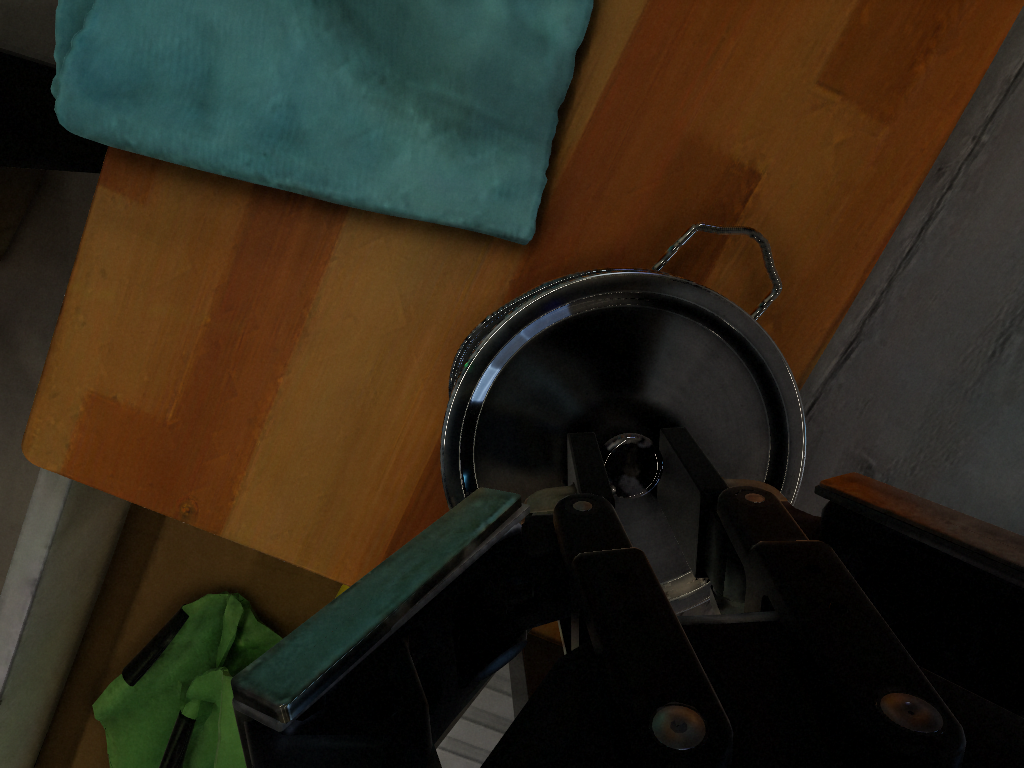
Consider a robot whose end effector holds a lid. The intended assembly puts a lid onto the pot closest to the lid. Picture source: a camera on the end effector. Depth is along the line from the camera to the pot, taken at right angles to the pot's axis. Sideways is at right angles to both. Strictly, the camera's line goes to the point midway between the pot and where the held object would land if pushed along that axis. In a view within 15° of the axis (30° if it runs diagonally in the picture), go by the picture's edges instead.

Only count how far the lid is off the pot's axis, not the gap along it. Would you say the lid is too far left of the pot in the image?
Yes
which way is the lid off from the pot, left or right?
left
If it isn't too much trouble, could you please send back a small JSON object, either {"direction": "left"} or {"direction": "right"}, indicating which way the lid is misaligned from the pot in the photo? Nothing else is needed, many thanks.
{"direction": "left"}
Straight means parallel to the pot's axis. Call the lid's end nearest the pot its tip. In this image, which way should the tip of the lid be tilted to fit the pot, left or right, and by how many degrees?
Right, 2 degrees
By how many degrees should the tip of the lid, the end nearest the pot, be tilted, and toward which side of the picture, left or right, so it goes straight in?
2° to the right
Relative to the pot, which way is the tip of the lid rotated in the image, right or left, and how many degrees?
Left, 2 degrees
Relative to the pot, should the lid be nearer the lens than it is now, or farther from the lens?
Farther
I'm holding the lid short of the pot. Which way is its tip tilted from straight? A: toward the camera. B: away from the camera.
B
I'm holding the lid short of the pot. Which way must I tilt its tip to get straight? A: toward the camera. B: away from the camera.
A
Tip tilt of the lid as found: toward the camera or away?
As found, the tip is tilted 4° away from the camera.
